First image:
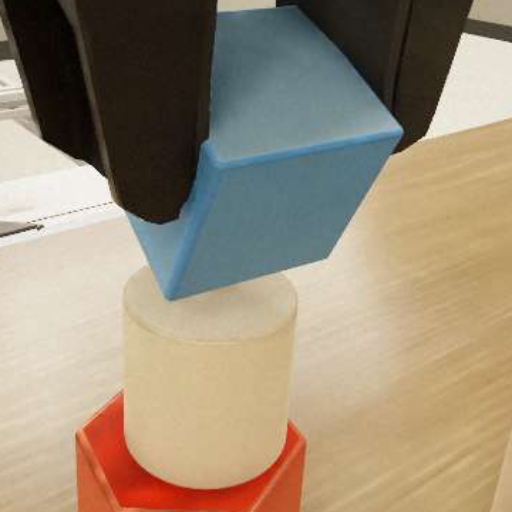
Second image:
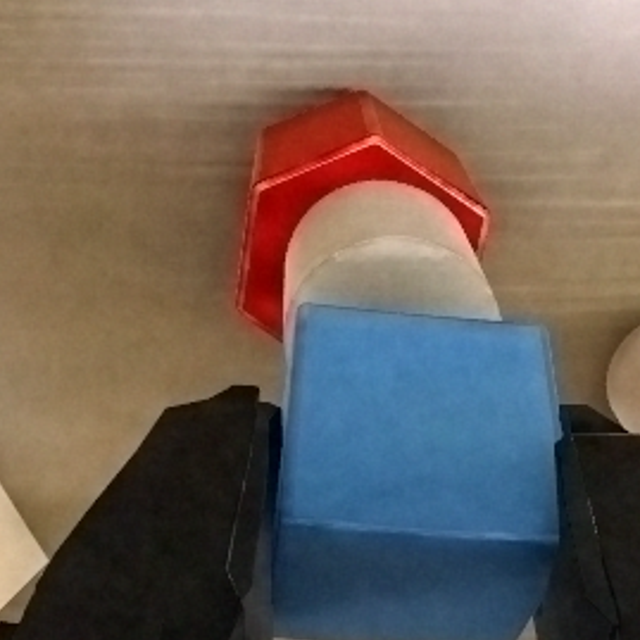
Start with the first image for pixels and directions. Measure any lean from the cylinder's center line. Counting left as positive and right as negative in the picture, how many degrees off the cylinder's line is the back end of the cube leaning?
-13°
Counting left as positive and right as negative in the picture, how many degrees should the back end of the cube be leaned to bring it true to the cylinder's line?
13°
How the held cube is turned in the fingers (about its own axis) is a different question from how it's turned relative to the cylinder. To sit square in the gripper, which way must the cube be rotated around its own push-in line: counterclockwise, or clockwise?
It must be rotated counterclockwise, by 7 degrees.
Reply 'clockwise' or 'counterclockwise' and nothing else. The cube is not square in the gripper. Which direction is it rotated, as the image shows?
clockwise
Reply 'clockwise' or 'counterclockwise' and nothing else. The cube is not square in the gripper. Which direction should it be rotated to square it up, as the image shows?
counterclockwise
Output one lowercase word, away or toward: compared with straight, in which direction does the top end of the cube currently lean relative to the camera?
toward
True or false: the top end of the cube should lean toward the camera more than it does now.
False
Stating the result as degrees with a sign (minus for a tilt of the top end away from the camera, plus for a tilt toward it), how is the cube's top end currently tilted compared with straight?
+25°
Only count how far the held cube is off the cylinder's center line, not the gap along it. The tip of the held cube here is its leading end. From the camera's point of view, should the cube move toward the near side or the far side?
Toward the near side.
